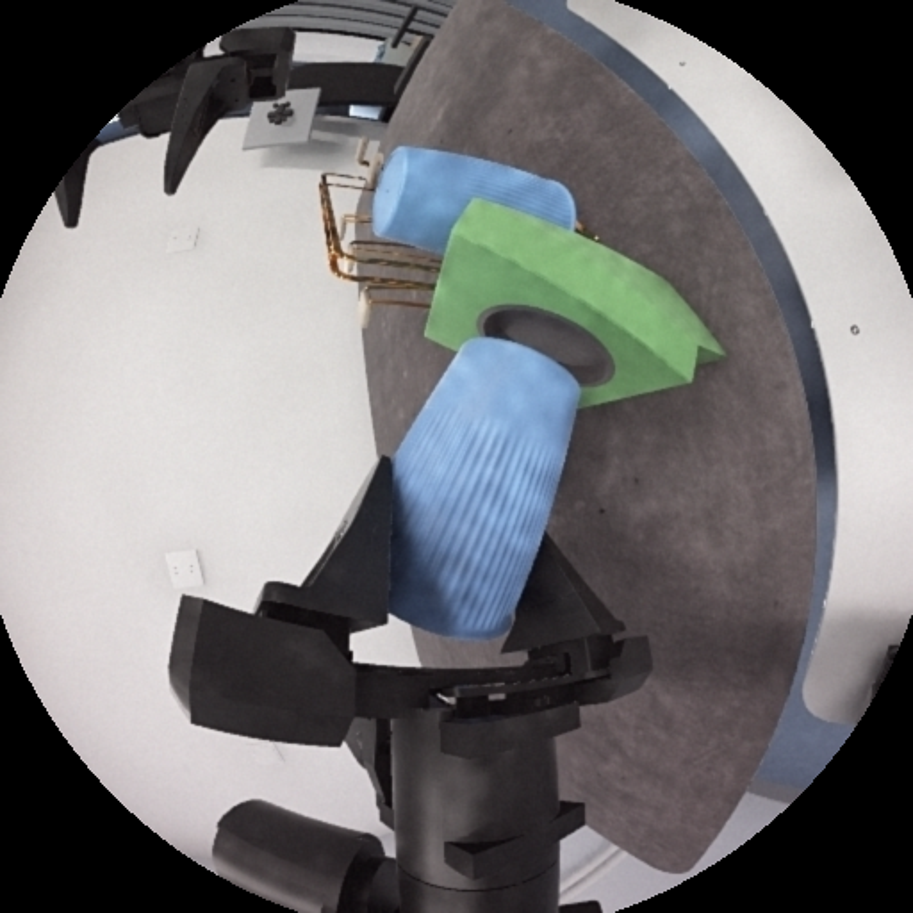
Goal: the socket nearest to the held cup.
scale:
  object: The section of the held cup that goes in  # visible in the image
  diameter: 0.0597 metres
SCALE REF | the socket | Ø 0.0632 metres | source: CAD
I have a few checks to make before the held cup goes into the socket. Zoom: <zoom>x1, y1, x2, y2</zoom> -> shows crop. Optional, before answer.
<zoom>250, 100, 790, 640</zoom>
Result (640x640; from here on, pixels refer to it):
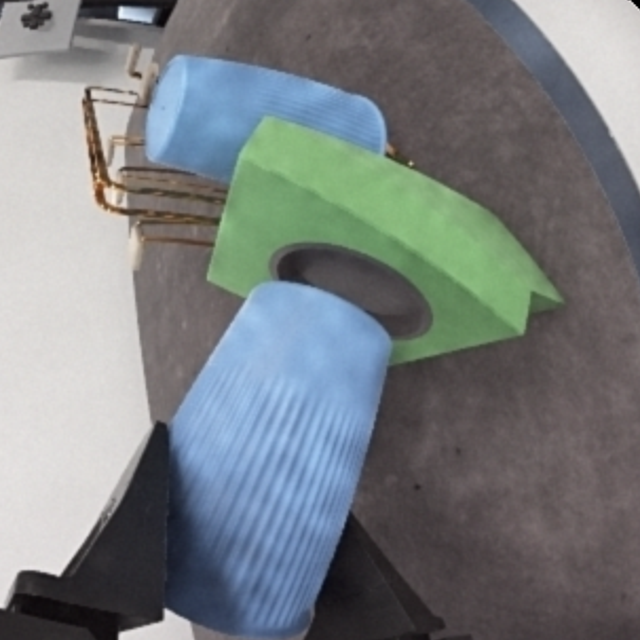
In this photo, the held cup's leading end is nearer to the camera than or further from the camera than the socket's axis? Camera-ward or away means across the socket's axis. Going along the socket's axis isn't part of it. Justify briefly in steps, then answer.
Leading end at (322, 319), socket at (348, 297)
Gap along the axis ≈ 15.3 mm
Pushed straight in, it lands at (335, 286)
Its miss has a component of 4.6 px nearer to the camera
Scale that way ≈ 1.1 px/mm
Offset = 4.6 / 1.1 = 4.2 mm
Answer: Nearer
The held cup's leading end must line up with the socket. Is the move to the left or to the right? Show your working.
Leading end at (322, 319), socket at (348, 297)
Gap along the axis ≈ 15.3 mm
Pushed straight in, it lands at (335, 286)
Its miss has a component of 16.1 px to the left
Scale that way ≈ 2.51 px/mm
Offset = 16.1 / 2.51 = 6.4 mm
Answer: Right
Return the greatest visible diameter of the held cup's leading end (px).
149 px
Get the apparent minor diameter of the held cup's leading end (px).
50 px
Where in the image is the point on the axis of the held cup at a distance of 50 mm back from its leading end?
(271, 439)
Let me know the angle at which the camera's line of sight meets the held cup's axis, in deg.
71 degrees
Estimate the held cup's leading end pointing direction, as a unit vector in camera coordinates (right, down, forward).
[0.40, -0.92, 0.02]
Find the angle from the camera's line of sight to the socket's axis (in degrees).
64 degrees
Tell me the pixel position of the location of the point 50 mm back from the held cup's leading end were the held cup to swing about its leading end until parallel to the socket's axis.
(270, 439)
